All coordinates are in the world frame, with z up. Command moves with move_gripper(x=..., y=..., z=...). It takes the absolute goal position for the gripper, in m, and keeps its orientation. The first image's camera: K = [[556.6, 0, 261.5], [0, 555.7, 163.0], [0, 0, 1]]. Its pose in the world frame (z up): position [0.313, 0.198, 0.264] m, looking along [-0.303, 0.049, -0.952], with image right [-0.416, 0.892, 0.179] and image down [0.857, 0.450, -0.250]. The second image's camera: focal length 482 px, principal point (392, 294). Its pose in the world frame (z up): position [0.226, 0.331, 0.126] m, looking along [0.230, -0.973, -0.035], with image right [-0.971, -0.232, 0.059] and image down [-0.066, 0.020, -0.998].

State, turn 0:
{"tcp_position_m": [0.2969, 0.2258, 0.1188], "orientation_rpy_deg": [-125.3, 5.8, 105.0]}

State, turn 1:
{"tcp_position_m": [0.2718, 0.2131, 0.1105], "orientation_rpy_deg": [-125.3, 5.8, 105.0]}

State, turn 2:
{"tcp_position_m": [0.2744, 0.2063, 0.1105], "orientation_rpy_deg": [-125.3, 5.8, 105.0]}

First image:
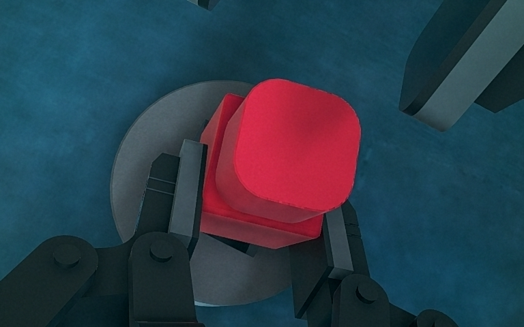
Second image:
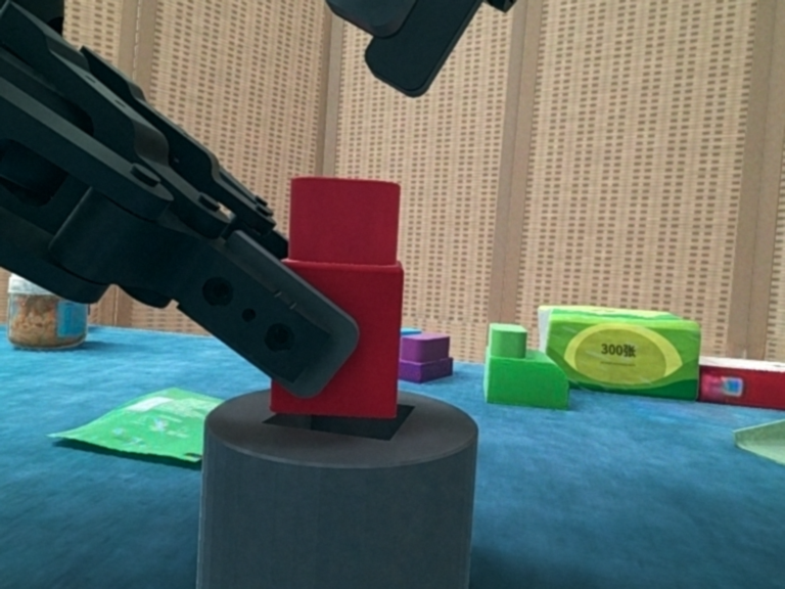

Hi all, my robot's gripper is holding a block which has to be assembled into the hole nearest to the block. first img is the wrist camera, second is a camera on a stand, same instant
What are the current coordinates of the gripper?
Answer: [0.2744, 0.2063, 0.1105]
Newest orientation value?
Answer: [-125.3, 5.8, 105.0]
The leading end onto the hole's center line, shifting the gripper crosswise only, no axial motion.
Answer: move_gripper(x=0.2734, y=0.2030, z=0.1105)
